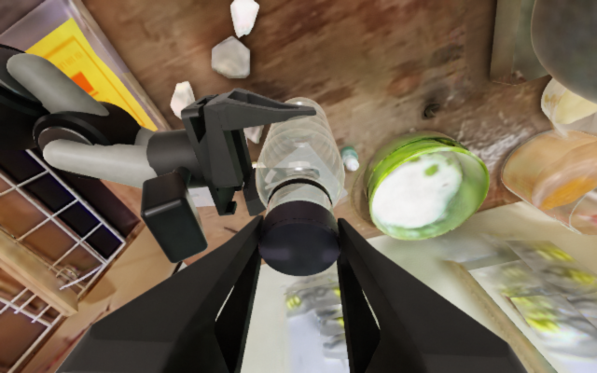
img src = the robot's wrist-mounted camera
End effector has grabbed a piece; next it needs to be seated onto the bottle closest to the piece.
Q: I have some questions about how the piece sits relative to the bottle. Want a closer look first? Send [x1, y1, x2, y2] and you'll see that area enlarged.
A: [230, 160, 380, 310]
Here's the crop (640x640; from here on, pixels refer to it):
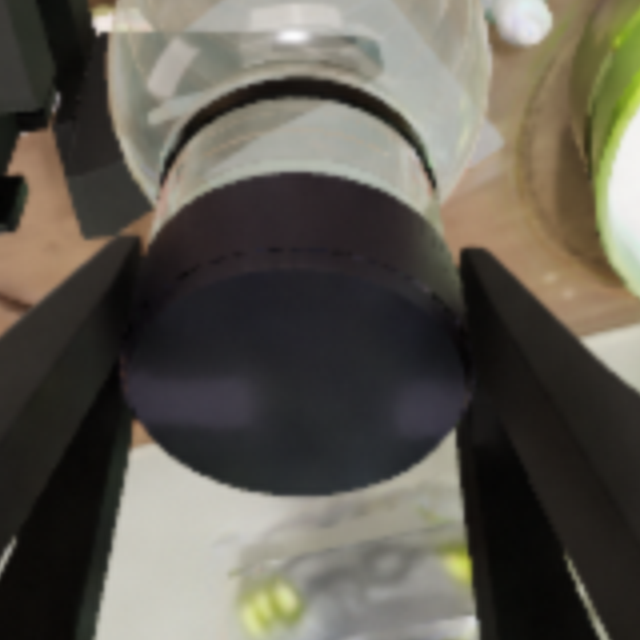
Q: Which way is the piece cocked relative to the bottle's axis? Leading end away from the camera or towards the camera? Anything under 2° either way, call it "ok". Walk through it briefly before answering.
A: Leading end at x=298, y=301
10 mm back along its center line: x=296, y=365
If it were straight, that would be at x=297, y=365
The difference has a component of 0.3 px away from the camera
At about 6.29 px/mm, that's 0.3 / 6.29 = 0.0 mm
Its rear end leans asin(0.0 / 10) = 0° that way
So: ok
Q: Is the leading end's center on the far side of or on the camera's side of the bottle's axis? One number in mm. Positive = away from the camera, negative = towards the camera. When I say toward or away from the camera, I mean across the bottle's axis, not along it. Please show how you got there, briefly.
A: Leading end at x=298, y=301, bottle at x=297, y=276
Gap along the axis ≈ 6.2 mm
Pushed straight on, it lands at x=298, y=266
Its miss has a component of 10.7 px towards the camera
Scale that way ≈ 5.97 px/mm
Offset = 10.7 / 5.97 = 1.8 mm
So: -1.8
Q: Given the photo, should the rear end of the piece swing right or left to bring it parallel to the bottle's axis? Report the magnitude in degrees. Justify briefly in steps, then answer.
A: Leading end at x=298, y=301
10 mm back along its center line: x=296, y=365
If it were straight, that would be at x=297, y=365
The difference has a component of 0.8 px left
At about 9.03 px/mm, that's 0.8 / 9.03 = 0.1 mm
Its rear end leans asin(0.1 / 10) = 1° that way, so its leading end points right
So: right, 1°
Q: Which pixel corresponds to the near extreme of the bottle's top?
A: x=298, y=157
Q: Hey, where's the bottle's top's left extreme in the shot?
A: x=151, y=275
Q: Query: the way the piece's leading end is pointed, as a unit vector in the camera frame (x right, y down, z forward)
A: [0.02, -0.54, 0.84]
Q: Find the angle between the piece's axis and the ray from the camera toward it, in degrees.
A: 44°
